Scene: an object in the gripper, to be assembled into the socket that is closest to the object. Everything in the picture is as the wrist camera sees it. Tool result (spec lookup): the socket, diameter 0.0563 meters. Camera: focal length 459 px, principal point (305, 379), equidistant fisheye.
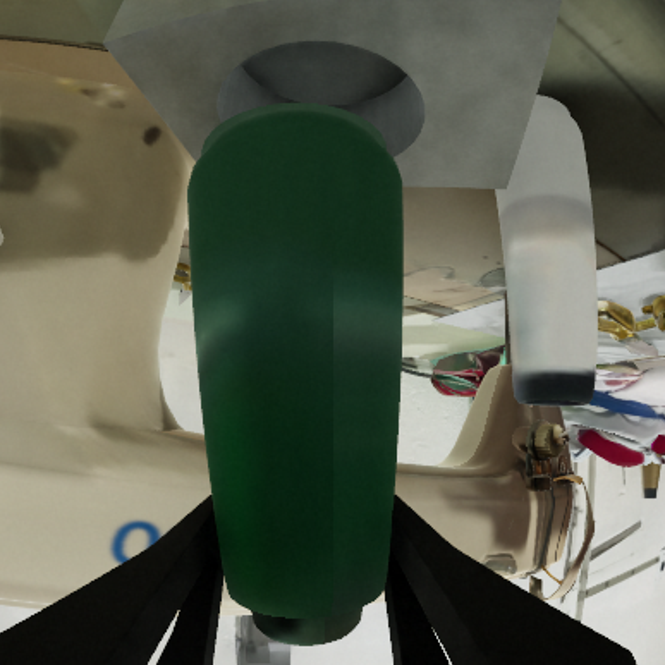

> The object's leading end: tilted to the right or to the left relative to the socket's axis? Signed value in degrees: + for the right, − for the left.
-6
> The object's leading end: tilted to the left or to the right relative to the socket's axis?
Left
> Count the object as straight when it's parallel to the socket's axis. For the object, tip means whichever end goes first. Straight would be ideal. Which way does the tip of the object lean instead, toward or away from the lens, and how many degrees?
Toward the lens, 4°
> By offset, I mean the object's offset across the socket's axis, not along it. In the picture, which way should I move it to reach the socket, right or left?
right
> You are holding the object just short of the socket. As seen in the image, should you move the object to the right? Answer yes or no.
Yes
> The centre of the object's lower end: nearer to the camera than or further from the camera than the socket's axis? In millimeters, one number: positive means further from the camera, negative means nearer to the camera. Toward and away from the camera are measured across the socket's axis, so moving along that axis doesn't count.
3.1
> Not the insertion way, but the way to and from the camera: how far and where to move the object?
3.1 mm closer to the camera
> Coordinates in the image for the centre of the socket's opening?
(320, 116)
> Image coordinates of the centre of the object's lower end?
(294, 157)
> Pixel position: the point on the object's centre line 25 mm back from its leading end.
(296, 243)
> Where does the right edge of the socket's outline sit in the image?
(422, 129)
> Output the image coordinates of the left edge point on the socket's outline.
(217, 112)
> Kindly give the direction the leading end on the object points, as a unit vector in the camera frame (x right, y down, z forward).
[-0.03, -1.00, 0.06]
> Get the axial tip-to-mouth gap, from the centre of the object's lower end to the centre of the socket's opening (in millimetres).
12.7
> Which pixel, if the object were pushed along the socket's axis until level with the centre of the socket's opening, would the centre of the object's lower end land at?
(297, 121)
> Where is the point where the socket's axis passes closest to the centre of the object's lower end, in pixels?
(318, 152)
